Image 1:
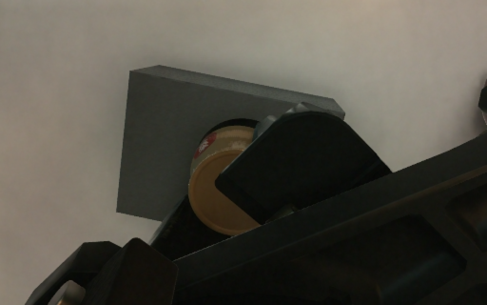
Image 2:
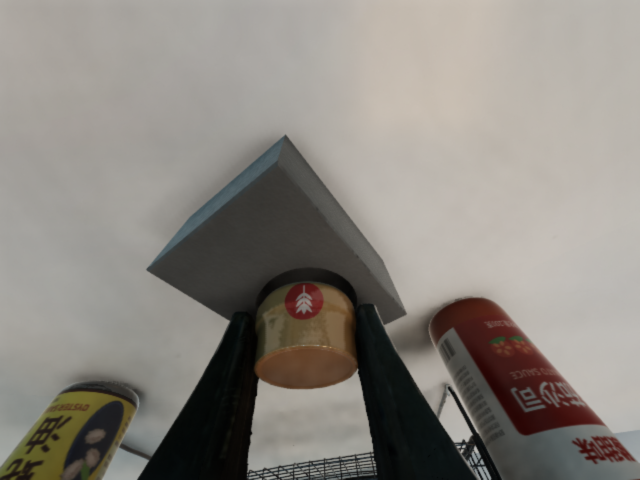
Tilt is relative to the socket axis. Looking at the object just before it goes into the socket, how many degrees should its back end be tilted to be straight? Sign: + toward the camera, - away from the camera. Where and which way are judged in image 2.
+5°

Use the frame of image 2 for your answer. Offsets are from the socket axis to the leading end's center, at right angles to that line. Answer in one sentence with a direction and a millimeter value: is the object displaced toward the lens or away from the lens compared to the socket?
It is displaced 1.6 mm toward the lens.
